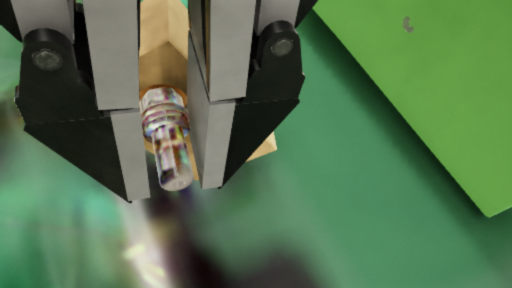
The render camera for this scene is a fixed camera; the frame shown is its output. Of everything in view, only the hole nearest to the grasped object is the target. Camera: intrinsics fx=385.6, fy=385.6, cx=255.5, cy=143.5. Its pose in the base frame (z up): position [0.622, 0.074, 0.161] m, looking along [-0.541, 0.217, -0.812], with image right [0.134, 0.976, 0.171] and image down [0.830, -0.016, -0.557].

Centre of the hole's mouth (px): (162, 100)
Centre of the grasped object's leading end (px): (160, 98)
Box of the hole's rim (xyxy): [137, 84, 187, 115]
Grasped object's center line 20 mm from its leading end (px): (171, 151)
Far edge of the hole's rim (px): (162, 115)
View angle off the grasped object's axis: 52°
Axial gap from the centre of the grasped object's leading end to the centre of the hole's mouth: 3 mm
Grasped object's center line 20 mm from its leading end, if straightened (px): (160, 150)
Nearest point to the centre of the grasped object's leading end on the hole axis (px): (162, 108)
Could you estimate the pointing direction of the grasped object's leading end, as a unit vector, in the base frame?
[-0.99, -0.16, 0.04]
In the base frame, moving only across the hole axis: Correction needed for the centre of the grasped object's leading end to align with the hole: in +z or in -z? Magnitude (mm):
-z, 5 mm
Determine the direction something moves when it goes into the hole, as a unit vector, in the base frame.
[-1.00, 0.00, 0.00]
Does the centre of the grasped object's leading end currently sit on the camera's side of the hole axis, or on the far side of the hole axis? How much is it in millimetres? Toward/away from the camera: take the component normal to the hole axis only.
Camera's side, 5 mm
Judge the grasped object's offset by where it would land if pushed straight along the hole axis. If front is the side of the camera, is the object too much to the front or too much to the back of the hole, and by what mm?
Too much to the front, 5 mm.
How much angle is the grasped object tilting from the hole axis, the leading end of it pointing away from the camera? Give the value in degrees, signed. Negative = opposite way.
-2
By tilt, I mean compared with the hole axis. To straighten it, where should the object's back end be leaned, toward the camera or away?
It should be leaned toward the camera.
